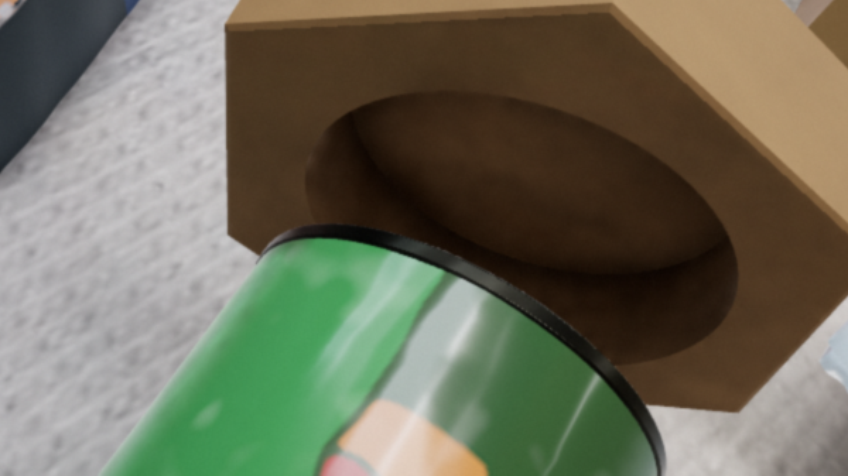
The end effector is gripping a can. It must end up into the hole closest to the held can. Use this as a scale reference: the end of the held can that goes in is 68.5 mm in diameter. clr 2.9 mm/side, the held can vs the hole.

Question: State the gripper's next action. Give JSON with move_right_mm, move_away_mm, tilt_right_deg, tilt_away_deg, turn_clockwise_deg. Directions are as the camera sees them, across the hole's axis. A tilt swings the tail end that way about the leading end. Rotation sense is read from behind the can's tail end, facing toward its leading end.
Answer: {"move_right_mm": 2.4, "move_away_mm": 2.4, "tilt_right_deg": 11, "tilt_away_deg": -1, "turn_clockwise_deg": 0}

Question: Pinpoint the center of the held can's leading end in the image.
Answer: (454, 379)

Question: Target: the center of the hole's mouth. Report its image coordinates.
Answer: (515, 247)

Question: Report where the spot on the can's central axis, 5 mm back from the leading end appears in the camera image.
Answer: (438, 406)

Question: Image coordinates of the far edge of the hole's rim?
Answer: (481, 346)

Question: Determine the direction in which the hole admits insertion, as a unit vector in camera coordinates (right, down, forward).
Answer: [0.25, -0.76, 0.61]

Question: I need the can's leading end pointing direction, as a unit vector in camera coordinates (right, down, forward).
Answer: [0.43, -0.69, 0.58]

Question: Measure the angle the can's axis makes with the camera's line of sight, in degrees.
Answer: 66

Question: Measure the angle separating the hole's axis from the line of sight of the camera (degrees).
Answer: 57

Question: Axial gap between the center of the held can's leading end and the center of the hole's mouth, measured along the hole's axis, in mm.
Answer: 27.5 mm

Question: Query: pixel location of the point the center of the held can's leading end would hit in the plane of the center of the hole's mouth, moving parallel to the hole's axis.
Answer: (504, 235)
